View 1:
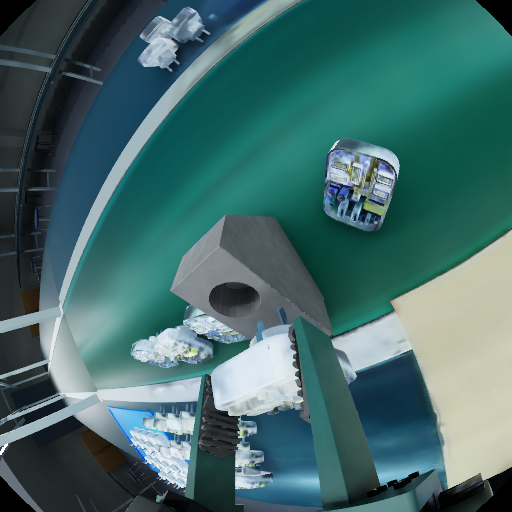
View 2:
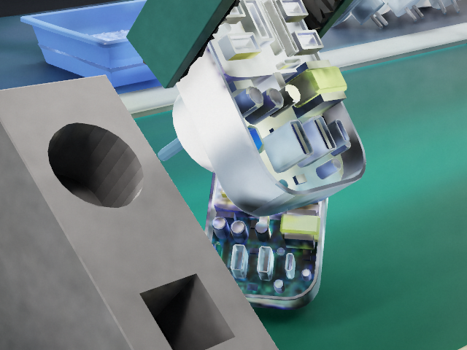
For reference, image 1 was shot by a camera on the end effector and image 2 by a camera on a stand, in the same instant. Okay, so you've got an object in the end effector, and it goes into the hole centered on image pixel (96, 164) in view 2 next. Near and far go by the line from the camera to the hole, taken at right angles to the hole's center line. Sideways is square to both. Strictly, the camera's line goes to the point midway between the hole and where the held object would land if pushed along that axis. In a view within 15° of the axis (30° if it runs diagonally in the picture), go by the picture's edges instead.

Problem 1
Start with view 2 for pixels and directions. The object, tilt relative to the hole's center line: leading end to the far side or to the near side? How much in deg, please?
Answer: far side, 2°
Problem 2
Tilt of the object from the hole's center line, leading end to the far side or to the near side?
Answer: far side
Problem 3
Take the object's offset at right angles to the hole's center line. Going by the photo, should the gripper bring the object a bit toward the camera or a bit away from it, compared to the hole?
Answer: A bit toward the camera, 11.9 mm.
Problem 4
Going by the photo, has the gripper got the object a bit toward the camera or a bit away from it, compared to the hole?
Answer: A bit away from the camera, 11.9 mm.
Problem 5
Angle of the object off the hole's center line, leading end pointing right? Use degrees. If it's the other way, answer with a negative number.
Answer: -12
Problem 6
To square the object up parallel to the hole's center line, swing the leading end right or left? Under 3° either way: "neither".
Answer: right
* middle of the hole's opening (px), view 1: (234, 301)
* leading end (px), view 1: (269, 315)
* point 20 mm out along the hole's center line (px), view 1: (233, 321)
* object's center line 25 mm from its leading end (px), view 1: (279, 346)
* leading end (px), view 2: (178, 154)
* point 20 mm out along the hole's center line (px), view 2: (118, 133)
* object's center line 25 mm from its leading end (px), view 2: (219, 125)
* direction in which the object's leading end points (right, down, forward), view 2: [-0.64, 0.41, 0.64]
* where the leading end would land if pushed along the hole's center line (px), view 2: (156, 181)
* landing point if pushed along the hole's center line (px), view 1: (268, 296)
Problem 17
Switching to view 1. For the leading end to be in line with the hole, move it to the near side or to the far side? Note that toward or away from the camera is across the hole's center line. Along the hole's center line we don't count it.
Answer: far side
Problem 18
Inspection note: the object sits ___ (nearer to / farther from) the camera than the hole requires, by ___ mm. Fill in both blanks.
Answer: Nearer to, 5.7 mm
